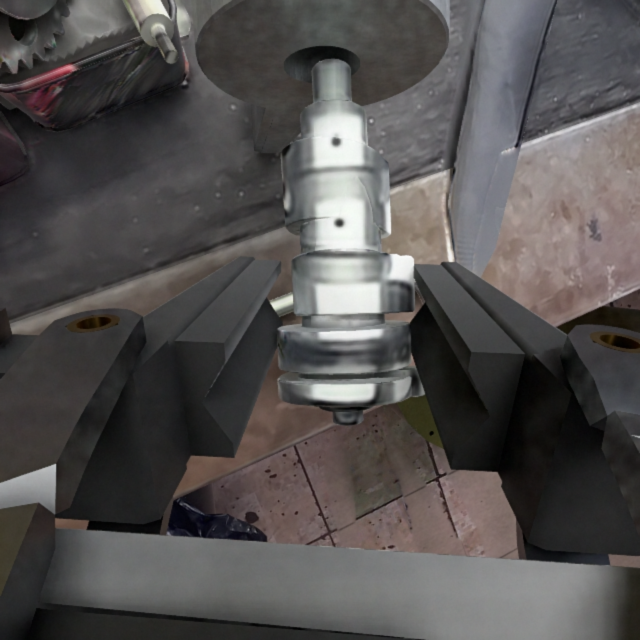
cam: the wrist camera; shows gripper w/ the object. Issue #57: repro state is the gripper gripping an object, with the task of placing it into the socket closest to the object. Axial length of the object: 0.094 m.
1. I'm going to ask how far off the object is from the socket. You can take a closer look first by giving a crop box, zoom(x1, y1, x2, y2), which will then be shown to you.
zoom(200, 0, 500, 300)
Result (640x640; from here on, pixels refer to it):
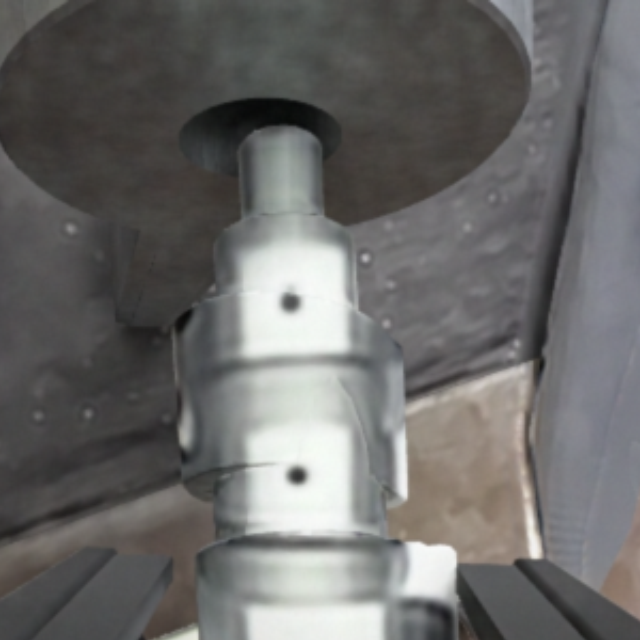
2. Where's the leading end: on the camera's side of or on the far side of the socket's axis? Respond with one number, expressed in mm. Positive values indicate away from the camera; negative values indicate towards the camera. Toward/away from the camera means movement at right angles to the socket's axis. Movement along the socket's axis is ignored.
0.7
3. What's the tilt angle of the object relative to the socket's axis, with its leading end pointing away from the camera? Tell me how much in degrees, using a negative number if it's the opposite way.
4
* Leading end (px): (279, 147)
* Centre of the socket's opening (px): (260, 141)
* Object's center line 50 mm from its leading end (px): (295, 565)
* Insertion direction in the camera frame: [-0.05, -0.99, -0.15]
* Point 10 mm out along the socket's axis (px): (264, 231)
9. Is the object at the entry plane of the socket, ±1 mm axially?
Yes
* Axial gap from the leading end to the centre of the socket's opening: 0.5 mm
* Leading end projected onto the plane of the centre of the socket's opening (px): (279, 143)
